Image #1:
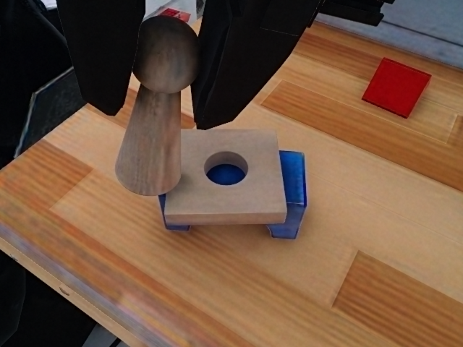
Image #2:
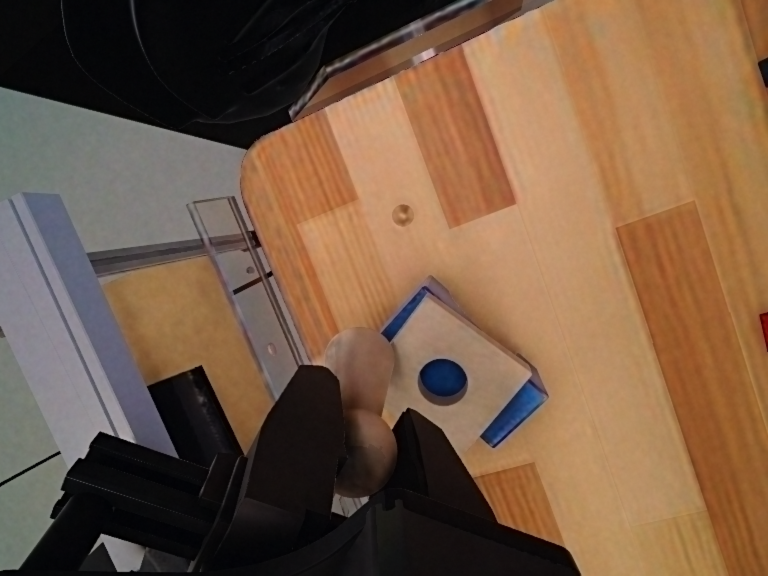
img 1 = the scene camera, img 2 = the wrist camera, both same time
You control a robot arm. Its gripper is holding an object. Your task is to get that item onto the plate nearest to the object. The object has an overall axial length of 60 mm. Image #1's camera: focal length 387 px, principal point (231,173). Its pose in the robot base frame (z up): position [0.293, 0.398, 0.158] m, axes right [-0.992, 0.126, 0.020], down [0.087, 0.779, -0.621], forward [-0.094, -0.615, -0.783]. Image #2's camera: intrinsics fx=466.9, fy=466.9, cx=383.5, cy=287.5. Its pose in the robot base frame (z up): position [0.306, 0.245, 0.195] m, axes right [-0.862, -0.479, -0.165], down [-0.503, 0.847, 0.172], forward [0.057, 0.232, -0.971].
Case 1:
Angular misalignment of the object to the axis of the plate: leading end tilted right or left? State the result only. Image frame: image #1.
left
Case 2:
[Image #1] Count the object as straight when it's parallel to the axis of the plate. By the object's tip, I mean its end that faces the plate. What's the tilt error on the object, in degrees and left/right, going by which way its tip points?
13° left
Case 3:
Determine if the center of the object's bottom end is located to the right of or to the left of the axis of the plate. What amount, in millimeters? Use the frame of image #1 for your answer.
left, 29.1 mm
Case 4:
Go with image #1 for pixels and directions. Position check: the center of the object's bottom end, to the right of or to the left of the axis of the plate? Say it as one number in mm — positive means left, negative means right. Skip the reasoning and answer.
29.1
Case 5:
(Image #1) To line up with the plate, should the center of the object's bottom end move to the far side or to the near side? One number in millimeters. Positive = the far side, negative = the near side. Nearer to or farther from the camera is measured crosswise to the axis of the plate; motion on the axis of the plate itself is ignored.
4.3
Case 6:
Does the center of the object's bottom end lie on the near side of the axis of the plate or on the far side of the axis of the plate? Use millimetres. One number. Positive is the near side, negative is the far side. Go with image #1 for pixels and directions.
4.3
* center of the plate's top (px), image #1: (225,167)
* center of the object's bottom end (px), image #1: (148,170)
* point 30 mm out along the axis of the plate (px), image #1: (225,110)
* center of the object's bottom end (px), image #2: (359,358)
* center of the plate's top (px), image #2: (441,382)
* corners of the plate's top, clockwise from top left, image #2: (425,295), (534,374), (457,464), (355,389)
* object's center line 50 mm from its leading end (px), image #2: (355,451)
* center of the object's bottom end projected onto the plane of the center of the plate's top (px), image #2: (364,351)
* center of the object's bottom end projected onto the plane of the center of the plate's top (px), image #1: (151,183)
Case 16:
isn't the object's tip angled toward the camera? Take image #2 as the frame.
yes
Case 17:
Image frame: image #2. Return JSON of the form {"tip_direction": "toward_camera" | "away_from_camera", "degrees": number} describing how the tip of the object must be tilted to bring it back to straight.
{"tip_direction": "away_from_camera", "degrees": 3}
